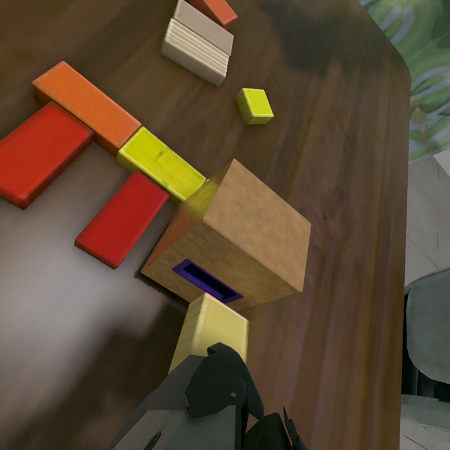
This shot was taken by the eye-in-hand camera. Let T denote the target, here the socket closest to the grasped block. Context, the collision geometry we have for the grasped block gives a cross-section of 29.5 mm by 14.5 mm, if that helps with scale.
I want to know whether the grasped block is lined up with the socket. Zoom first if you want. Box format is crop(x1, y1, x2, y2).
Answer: crop(150, 220, 300, 370)
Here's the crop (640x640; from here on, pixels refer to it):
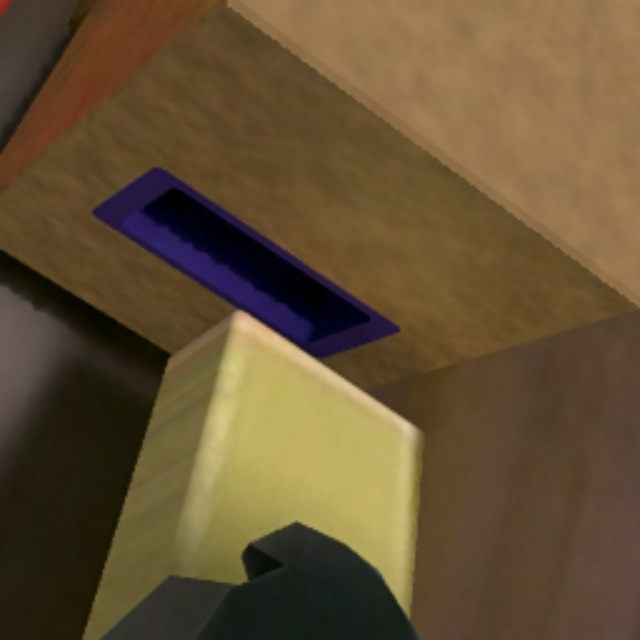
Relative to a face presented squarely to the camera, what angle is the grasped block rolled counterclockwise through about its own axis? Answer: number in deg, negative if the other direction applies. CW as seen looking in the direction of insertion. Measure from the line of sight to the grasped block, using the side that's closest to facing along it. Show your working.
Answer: Across its leading end, its midline runs from (201, 330) to (387, 452)
Square to the camera, that would run from (178, 369) to (418, 417)
So it's rolled about 33° clockwise
So: -33
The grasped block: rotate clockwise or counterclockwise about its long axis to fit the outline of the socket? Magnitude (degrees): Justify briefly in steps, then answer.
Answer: Across its leading end, its midline runs from (201, 330) to (387, 452)
Matched to the socket, that would run from (200, 332) to (389, 451)
So it's rolled about 2° clockwise
So: Counterclockwise, 2°
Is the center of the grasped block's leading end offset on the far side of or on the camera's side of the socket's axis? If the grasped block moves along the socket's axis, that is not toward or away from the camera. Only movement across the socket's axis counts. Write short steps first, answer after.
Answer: Leading end at (297, 393), socket at (244, 270)
Gap along the axis ≈ 10.0 mm
Pushed straight in, it lands at (322, 320)
Its miss has a component of 18.1 px away from the camera
Scale that way ≈ 3.66 px/mm
Offset = 18.1 / 3.66 = 4.9 mm
So: Far side
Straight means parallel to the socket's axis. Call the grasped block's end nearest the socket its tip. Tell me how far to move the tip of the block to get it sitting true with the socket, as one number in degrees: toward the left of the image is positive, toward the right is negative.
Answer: -6°
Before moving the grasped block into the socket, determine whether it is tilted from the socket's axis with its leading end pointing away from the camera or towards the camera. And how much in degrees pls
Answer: Away, 14°
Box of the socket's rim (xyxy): [117, 186, 374, 344]
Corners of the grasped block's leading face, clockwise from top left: (166, 356), (239, 303), (428, 430), (349, 473)
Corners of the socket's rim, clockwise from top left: (117, 223), (175, 186), (374, 319), (305, 344)
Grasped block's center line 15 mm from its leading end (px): (276, 508)
